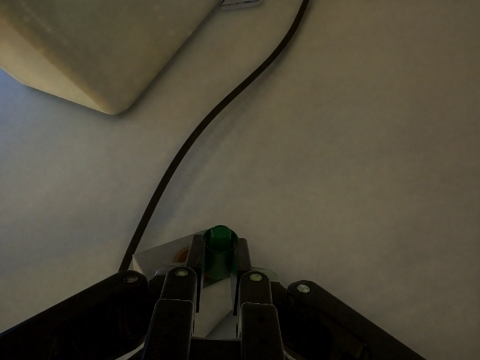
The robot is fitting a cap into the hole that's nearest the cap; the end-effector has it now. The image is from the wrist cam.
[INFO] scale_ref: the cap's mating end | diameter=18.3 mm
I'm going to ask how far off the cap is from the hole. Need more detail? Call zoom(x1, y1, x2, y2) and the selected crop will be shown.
zoom(140, 190, 270, 320)
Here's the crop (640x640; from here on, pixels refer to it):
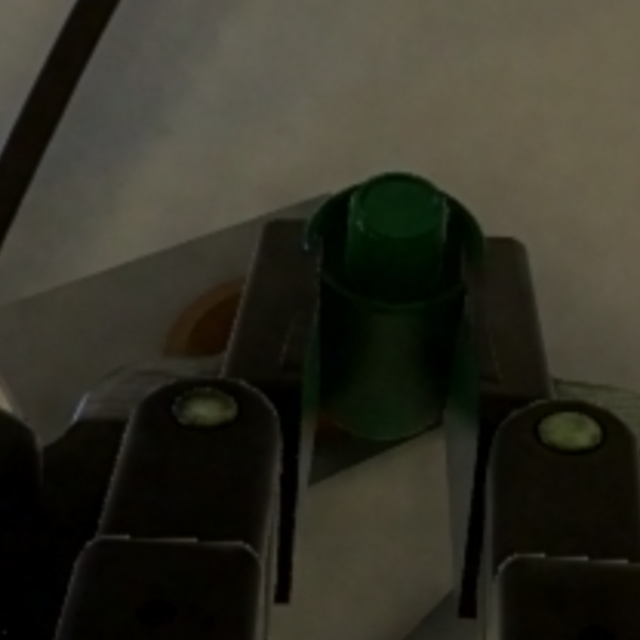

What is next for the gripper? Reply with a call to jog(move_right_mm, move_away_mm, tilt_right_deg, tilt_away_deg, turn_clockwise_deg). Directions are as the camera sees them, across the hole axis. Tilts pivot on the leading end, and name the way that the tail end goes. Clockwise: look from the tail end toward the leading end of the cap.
jog(-10.9, 6.4, 0, 4, 0)

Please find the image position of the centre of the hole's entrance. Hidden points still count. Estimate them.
(286, 354)

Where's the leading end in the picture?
(382, 382)

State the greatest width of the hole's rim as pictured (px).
204 px

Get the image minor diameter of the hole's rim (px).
149 px

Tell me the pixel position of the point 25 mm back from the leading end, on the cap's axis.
(397, 221)

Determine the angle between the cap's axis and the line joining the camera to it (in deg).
39 degrees

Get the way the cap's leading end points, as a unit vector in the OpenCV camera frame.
[-0.10, 0.81, 0.57]

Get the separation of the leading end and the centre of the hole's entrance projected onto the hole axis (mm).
3.0 mm

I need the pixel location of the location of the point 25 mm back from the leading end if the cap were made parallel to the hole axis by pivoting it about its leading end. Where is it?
(399, 208)

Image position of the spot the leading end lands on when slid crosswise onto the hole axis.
(287, 335)

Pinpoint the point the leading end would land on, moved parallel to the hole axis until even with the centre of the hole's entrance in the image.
(380, 401)

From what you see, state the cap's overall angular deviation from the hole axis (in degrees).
4 degrees

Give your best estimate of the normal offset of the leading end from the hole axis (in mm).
12.7 mm
